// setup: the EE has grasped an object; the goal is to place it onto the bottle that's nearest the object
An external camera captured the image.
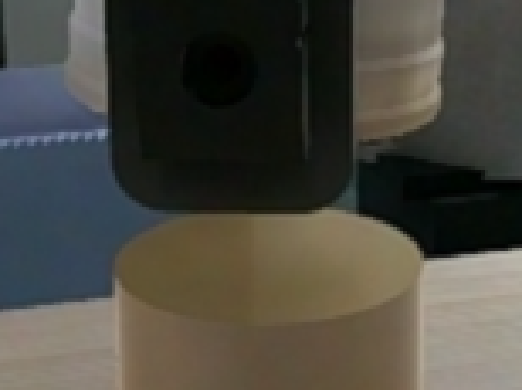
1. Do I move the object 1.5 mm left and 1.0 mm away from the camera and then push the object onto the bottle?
Not yet. That move goes the wrong way. Tilt the object's back end 5 degrees left, pivoting on its leading end. Shift the object 1.5 mm right and 1.0 mm away from the camera. Then guide it straight on.

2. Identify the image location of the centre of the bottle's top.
[269, 257]

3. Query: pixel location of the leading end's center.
[253, 90]

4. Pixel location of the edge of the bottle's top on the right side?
[423, 254]

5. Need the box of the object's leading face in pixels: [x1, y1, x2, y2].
[64, 48, 439, 144]

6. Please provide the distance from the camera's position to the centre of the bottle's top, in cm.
14.6 cm

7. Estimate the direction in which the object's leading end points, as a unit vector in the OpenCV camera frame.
[-0.08, 0.98, 0.18]

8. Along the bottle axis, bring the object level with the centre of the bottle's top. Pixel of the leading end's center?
[256, 261]
